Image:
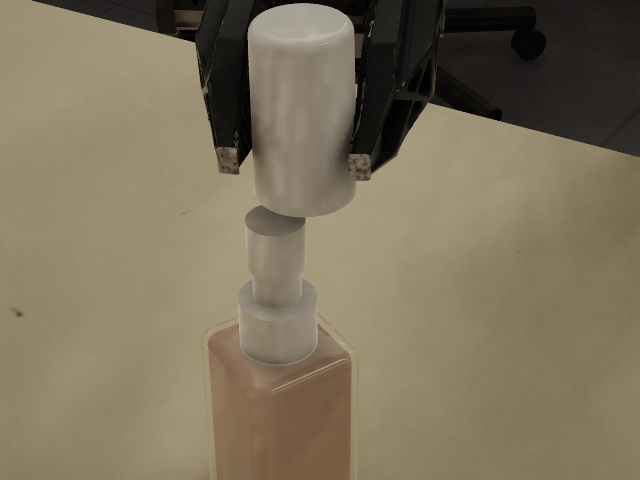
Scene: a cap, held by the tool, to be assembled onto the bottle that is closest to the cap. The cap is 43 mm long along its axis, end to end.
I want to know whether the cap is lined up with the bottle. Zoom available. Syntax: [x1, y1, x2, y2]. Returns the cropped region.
[140, 0, 450, 310]
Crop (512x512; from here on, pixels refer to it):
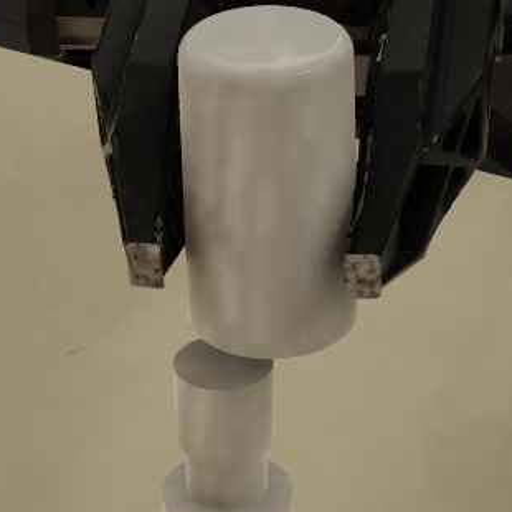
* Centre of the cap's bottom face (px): (273, 313)
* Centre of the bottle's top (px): (223, 357)
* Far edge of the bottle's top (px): (223, 329)
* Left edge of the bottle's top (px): (172, 358)
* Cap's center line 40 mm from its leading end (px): (265, 54)
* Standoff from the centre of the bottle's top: 7.5 mm
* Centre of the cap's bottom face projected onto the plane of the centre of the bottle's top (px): (274, 357)
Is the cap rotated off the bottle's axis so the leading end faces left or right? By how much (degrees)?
Right, 1°
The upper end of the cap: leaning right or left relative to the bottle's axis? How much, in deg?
Left, 1°
